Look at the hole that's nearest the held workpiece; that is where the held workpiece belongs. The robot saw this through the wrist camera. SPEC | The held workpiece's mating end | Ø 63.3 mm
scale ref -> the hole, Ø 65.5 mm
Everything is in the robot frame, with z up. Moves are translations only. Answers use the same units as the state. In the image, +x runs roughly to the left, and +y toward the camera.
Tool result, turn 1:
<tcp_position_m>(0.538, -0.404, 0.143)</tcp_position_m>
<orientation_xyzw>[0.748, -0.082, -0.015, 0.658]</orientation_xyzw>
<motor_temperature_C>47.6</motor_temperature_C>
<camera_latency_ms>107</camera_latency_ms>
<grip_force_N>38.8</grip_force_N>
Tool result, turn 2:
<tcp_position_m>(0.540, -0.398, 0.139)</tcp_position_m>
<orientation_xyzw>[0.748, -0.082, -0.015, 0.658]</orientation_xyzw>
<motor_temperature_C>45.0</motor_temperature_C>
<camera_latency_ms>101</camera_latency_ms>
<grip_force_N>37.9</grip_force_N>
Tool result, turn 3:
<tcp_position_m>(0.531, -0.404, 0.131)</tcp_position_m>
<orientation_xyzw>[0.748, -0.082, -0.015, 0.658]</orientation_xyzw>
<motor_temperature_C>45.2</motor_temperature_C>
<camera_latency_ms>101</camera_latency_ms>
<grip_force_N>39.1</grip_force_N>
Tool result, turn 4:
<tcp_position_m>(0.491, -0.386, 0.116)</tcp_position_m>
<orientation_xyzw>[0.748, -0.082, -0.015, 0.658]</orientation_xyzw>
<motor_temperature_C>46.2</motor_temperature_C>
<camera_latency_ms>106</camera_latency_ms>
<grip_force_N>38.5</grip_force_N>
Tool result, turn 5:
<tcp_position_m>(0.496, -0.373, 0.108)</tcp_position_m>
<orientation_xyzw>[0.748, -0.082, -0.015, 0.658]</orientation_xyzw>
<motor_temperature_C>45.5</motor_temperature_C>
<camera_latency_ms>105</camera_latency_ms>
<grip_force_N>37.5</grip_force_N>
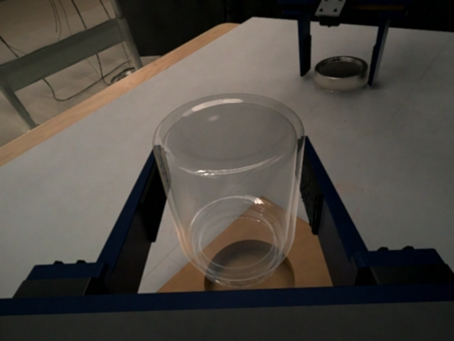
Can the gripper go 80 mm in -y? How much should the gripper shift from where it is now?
(0.000, -0.080, 0.000)

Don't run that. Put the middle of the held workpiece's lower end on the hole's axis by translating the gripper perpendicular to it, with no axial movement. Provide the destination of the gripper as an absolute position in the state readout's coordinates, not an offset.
(0.493, -0.361, 0.108)
